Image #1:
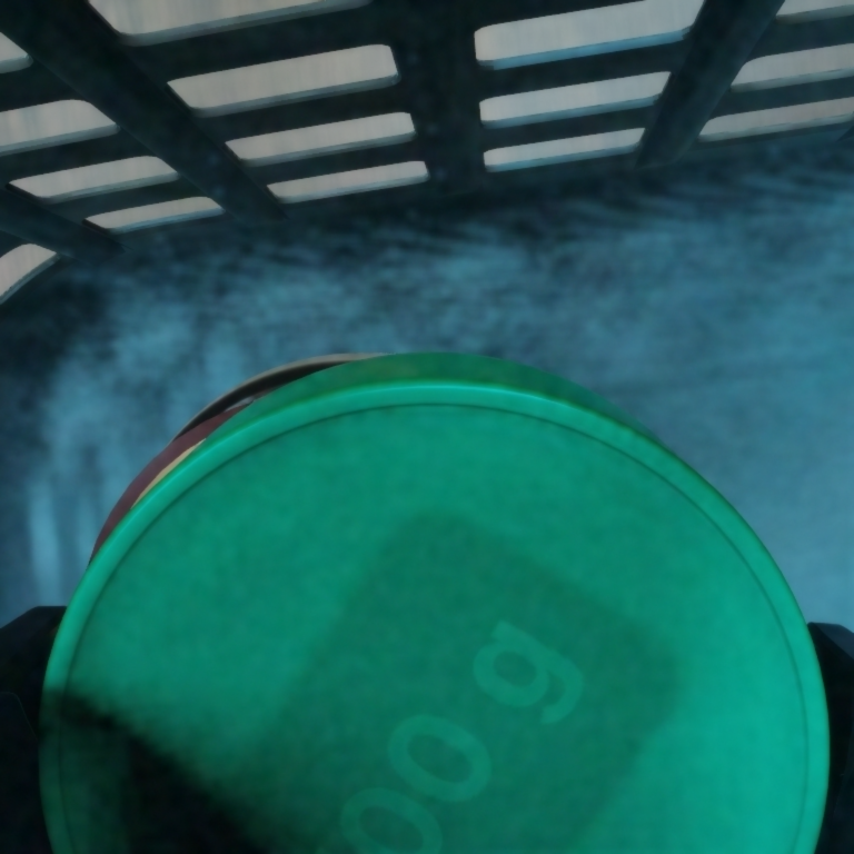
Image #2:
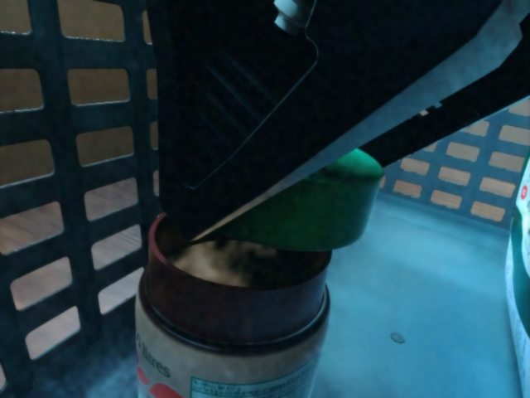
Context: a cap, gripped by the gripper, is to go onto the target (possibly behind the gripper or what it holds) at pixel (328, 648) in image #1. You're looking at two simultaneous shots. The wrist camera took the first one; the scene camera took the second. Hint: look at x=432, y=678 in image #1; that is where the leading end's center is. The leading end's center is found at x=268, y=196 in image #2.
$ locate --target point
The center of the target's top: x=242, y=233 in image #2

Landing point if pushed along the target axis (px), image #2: x=265, y=222
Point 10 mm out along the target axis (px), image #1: x=312, y=678
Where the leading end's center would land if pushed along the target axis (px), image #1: x=437, y=648

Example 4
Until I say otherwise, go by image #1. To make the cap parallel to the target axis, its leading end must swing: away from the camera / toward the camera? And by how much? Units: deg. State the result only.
3° away

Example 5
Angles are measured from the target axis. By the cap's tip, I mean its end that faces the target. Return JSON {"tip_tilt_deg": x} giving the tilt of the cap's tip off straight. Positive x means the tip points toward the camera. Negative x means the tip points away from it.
{"tip_tilt_deg": 3}
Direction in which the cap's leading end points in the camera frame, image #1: [0.00, -0.15, 0.99]

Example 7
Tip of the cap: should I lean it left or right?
Right.

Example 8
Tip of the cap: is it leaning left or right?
Left.
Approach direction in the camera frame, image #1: [0.07, -0.08, 0.99]

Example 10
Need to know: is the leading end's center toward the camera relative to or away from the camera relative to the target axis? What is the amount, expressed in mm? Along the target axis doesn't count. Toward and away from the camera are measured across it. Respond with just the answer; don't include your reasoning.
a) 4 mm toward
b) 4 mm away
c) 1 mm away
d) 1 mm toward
a

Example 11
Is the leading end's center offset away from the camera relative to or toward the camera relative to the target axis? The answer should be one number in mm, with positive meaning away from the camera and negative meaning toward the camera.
-4
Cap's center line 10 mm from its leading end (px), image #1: x=432, y=722
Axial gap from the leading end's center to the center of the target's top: 10 mm

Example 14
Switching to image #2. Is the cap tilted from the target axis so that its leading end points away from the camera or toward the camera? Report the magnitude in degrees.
0°
